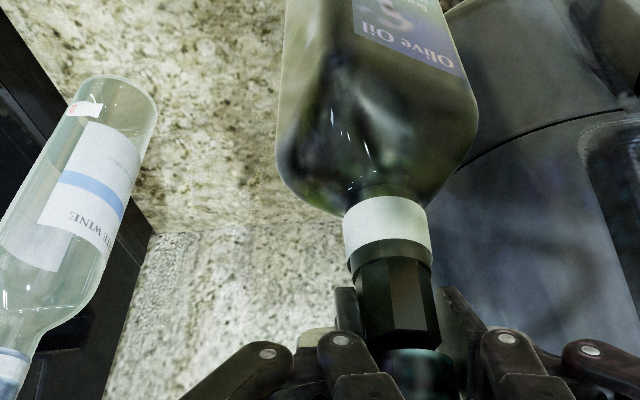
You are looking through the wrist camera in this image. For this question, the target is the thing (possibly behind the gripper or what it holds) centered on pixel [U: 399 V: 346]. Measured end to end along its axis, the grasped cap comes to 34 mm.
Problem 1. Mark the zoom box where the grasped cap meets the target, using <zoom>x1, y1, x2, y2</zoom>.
<zoom>340, 260, 480, 400</zoom>
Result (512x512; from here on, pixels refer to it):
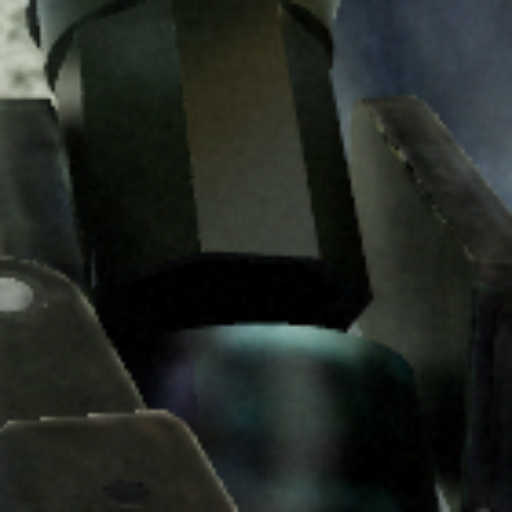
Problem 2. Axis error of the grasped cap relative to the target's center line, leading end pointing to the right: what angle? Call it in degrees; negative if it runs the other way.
0
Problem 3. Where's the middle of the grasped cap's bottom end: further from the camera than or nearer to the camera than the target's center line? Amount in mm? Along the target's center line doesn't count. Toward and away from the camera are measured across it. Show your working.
Leading end at (233, 392), target at (218, 316)
Gap along the axis ≈ 4.6 mm
Pushed straight on, it lands at (227, 342)
Its miss has a component of 26.3 px further from the camera
Scale that way ≈ 4.68 px/mm
Offset = 26.3 / 4.68 = 5.6 mm
Final answer: 5.6 mm further
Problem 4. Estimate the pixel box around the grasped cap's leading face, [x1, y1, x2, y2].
[55, 324, 414, 451]
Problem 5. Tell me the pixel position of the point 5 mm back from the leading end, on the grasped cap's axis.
(240, 451)
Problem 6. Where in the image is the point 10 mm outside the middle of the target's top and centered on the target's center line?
(233, 433)
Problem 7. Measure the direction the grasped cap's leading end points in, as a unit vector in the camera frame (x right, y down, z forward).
[0.00, -0.77, 0.64]
